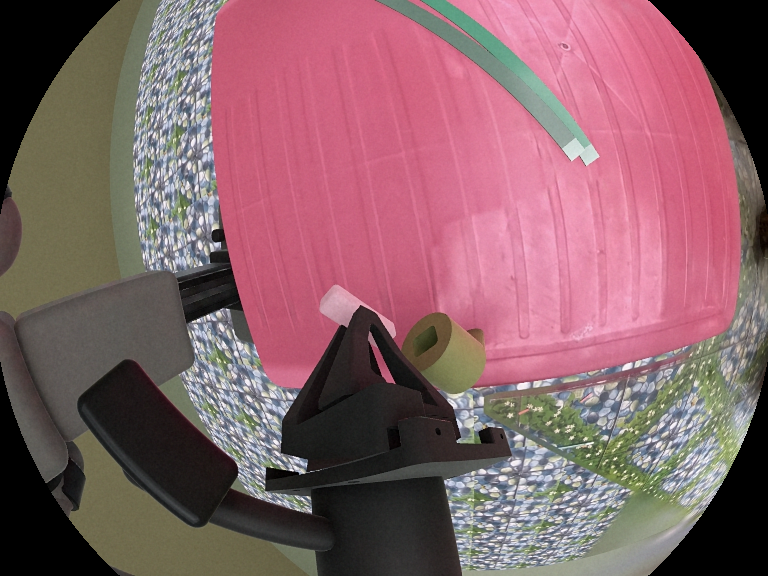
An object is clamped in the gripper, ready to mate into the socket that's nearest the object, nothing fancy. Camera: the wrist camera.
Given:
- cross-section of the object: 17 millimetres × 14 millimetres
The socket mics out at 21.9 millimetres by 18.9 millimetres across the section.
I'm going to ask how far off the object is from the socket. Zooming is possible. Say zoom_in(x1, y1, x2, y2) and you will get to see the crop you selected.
zoom_in(300, 260, 490, 450)
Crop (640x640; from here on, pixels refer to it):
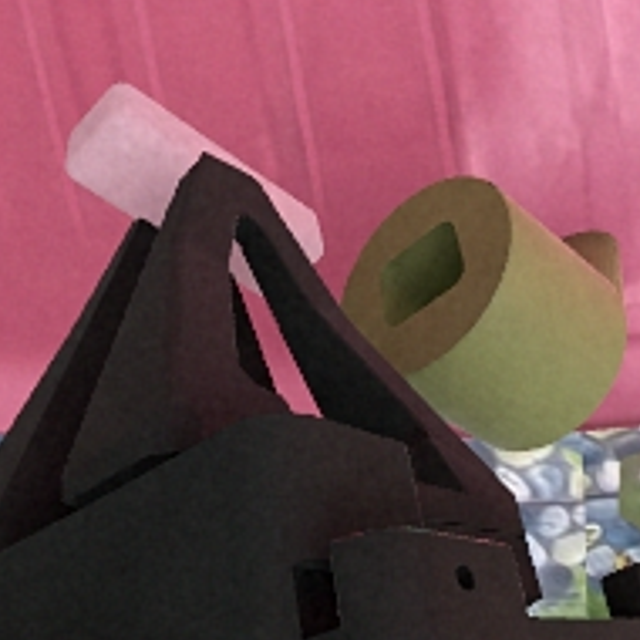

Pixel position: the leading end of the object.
(296,259)

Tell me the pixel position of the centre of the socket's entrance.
(419,273)

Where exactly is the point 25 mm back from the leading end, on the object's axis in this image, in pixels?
(198,196)

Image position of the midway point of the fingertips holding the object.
(201,187)

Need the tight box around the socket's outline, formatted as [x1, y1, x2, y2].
[379, 222, 463, 326]

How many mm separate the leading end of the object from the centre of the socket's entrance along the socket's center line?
26.9 mm

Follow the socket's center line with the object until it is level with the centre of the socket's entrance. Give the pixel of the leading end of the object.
(389,319)

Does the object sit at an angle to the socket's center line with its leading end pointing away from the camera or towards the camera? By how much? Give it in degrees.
1 deg away

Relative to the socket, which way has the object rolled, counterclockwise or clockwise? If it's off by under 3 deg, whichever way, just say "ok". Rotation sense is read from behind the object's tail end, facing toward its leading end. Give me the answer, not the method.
Counterclockwise

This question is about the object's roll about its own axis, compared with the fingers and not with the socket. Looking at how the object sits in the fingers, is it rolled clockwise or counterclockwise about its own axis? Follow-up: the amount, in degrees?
9 deg counterclockwise

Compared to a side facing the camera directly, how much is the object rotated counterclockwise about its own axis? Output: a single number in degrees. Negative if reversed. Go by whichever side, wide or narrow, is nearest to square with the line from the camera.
-28
